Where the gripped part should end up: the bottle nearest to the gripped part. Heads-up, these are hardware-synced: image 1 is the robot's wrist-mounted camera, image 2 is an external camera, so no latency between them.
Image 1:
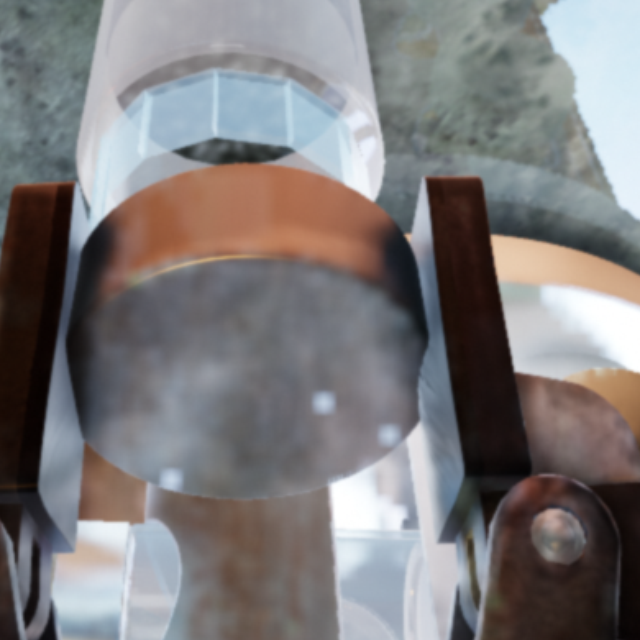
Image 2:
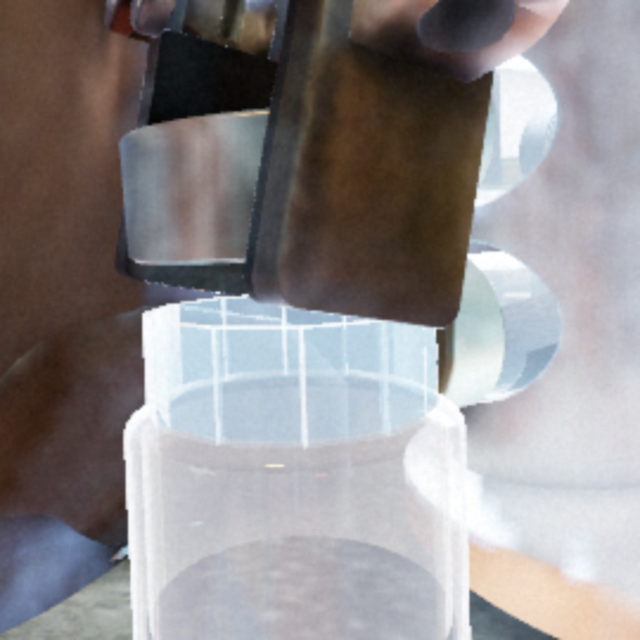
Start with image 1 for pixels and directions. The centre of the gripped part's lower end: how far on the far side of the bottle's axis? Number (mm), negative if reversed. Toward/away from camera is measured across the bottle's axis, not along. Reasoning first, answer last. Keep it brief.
Image 1: leading end at (248, 296), bottle at (231, 242)
Image 2: leading end at (296, 249), bottle at (290, 307)
Let g be the gap along the axis, d the offset away from image 1's camera, and s the offset to the right in image 1
s ≈ 2.1 mm
In image 1 it looks 6.7 mm out along the axis: 0.7 g + 0.72 d - 0.01 s = 6.7
In image 2 it looks 7.5 mm out along the axis: 0.99 g + 0.05 d + 0.1 s = 7.5
Solving: g = 7.2 mm, d = 2.3 mm
=> 2.3

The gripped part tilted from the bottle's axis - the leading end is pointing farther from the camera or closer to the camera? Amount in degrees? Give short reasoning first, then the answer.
If it were straight, the gripped part would be seen about 47° from end-on
It's seen about 45° from end-on
Its back end leans 47 - 45 = 2° closer to the camera, so its leading end points farther from the camera
=> farther, 2°
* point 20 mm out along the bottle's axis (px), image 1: (230, 364)
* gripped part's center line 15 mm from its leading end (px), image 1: (249, 390)
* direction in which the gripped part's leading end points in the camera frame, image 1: [-0.06, -0.65, 0.76]
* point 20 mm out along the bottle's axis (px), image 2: (284, 148)
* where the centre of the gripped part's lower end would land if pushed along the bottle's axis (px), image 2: (298, 304)
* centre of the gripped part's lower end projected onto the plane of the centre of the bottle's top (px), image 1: (247, 255)
